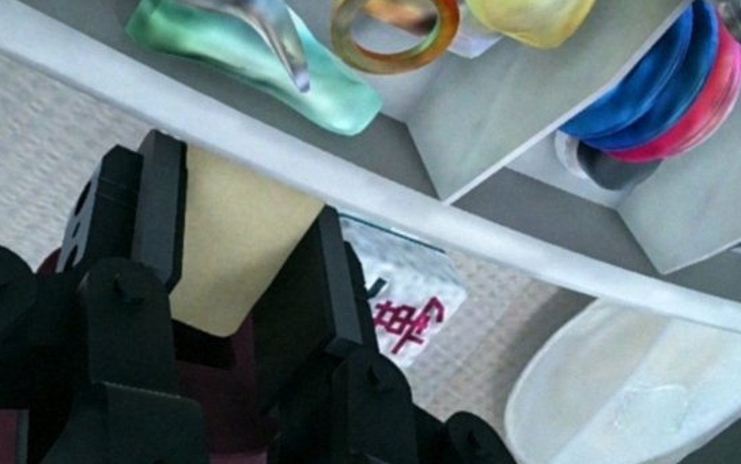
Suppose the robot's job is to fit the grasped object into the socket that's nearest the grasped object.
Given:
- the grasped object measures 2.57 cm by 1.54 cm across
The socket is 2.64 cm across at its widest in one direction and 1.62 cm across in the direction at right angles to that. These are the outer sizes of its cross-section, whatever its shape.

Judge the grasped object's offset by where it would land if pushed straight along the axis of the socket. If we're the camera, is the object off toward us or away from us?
toward us
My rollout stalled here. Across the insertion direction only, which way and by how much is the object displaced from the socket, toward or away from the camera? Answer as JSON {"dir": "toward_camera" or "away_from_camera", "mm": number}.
{"dir": "toward_camera", "mm": 9.8}
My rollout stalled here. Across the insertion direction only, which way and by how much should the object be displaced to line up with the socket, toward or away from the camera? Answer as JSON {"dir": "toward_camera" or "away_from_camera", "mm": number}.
{"dir": "away_from_camera", "mm": 9.8}
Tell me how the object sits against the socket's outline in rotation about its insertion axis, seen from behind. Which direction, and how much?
Clockwise, 9 degrees
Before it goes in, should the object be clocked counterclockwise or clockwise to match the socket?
counterclockwise
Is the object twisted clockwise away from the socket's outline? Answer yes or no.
Yes
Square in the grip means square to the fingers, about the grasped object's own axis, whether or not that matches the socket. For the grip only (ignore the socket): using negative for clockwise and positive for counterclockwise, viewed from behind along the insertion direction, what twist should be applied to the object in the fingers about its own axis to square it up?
2°
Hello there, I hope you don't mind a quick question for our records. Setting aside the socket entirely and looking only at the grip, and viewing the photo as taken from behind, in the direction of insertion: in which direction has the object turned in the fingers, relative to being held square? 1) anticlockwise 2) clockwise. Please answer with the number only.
2
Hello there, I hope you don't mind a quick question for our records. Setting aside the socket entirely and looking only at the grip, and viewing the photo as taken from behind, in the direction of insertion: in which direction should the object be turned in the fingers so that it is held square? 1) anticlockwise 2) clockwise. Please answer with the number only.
1
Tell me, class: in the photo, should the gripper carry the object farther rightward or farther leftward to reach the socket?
It should carry it farther rightward.
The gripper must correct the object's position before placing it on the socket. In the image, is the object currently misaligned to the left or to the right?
To the left
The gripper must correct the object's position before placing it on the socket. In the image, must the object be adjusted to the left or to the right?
To the right
